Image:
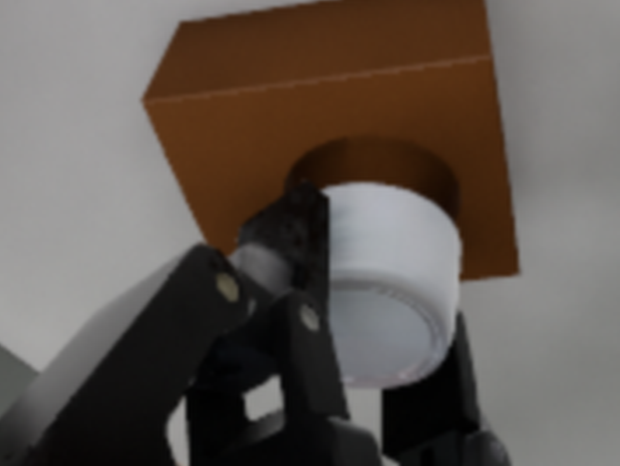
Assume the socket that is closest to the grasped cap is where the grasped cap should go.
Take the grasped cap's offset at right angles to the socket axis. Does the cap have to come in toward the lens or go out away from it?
out
